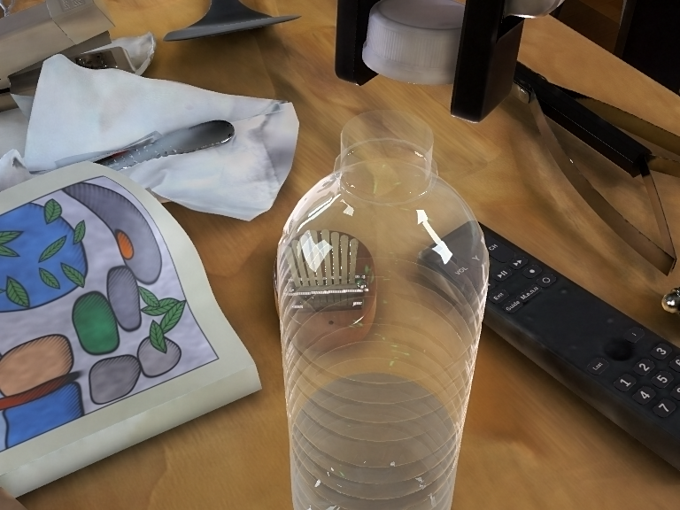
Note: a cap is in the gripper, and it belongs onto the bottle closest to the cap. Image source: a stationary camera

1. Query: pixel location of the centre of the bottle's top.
(385, 166)

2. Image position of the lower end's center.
(420, 61)

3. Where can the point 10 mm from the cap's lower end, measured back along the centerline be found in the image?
(425, 20)

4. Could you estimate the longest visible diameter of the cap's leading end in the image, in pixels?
118 px

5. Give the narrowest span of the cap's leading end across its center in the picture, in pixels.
44 px

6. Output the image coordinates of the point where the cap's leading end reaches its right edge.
(479, 67)

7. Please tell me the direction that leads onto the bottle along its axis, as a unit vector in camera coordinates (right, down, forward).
[0.00, 0.71, 0.70]

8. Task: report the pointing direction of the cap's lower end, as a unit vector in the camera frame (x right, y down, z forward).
[-0.07, 0.82, 0.57]

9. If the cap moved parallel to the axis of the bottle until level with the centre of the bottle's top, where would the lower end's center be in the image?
(413, 160)

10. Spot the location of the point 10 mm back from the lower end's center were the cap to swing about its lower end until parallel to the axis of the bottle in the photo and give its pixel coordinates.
(423, 23)

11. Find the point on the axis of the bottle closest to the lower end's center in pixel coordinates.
(390, 67)

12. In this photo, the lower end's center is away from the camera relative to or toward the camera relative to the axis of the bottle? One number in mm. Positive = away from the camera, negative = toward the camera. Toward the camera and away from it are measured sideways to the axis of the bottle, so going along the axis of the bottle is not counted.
3.2

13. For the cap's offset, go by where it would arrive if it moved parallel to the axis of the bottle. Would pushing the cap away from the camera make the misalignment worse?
Yes

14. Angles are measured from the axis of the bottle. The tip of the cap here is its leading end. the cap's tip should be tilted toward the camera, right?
no

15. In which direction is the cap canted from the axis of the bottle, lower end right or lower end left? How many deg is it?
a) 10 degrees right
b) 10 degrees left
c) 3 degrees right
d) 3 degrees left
d
